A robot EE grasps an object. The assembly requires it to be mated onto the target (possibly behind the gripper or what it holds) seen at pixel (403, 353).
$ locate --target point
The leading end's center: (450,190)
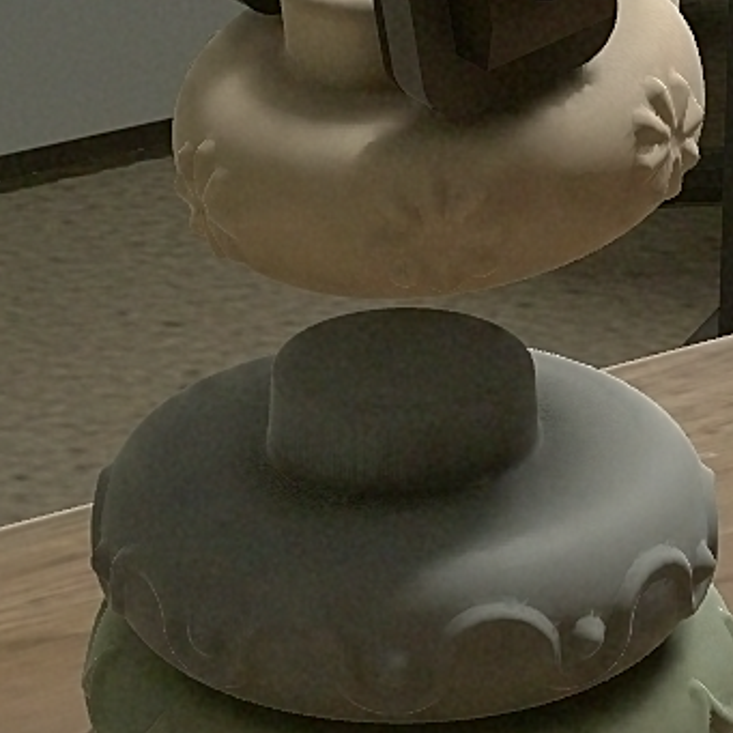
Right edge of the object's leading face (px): (686,157)
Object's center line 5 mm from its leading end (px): (442,145)
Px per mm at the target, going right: 10.3
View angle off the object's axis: 62°
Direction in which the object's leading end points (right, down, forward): [0.16, 0.84, 0.52]
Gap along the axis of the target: 12 mm
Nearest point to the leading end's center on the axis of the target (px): (403,237)
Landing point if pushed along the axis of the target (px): (450,303)

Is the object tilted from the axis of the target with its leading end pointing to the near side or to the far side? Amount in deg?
Far side, 6°

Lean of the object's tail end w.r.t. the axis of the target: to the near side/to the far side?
Near side

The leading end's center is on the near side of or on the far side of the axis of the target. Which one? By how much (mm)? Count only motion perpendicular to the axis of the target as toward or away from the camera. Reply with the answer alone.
Far side, 12 mm

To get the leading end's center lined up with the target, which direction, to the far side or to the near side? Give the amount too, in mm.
Near side, 12 mm

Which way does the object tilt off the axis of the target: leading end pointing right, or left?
Right

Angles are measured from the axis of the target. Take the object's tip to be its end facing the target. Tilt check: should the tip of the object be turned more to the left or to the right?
left
